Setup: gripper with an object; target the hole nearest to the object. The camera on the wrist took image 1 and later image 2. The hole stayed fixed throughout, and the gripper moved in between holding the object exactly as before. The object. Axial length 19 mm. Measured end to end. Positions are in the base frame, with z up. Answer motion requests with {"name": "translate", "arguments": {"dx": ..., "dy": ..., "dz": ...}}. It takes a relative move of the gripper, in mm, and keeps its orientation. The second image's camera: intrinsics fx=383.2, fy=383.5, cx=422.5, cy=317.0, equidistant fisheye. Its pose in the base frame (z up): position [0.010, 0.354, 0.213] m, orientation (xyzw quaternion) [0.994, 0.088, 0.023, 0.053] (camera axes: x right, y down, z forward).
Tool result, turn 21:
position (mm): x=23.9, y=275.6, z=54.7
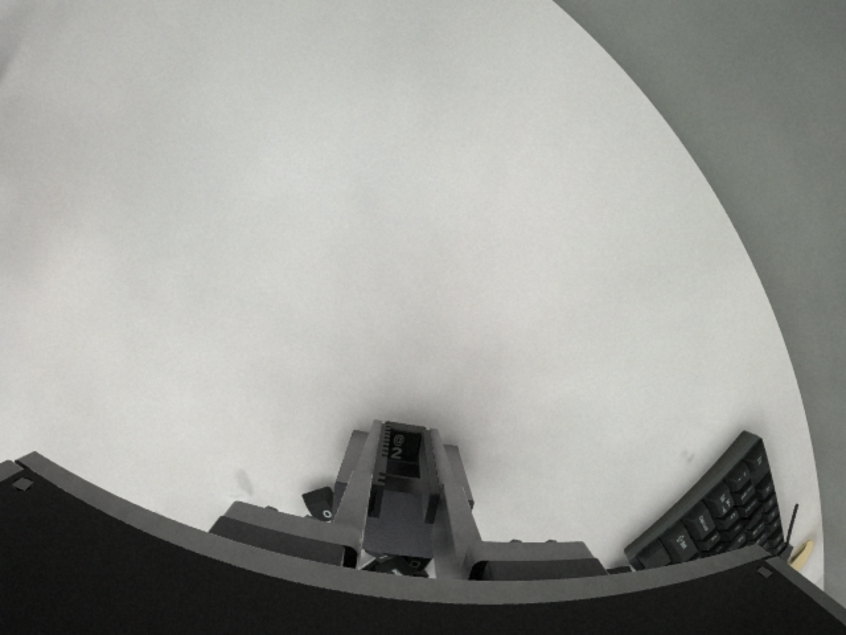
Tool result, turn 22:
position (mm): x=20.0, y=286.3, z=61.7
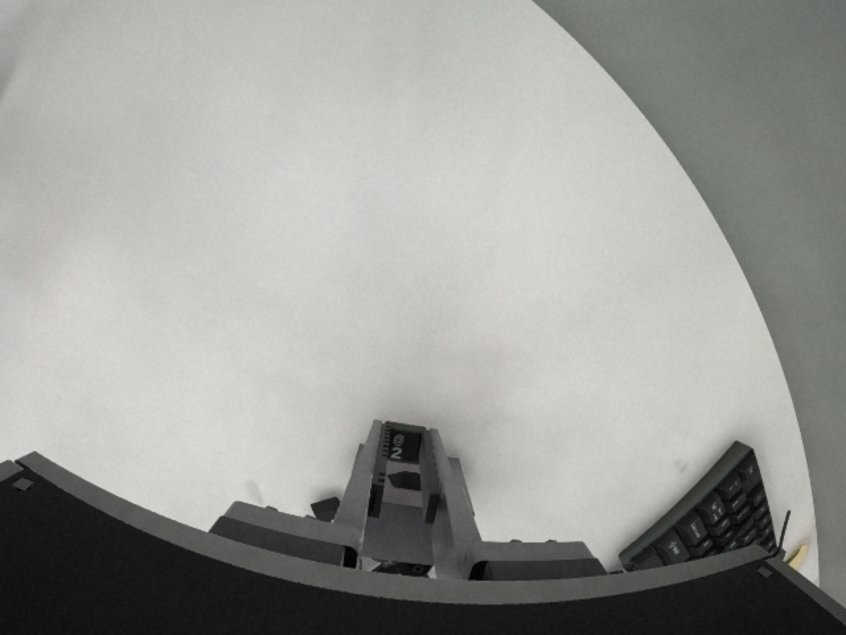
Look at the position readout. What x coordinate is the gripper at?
20.0
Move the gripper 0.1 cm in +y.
{"name": "translate", "arguments": {"dx": 0.0, "dy": 1.0, "dz": 0.0}}
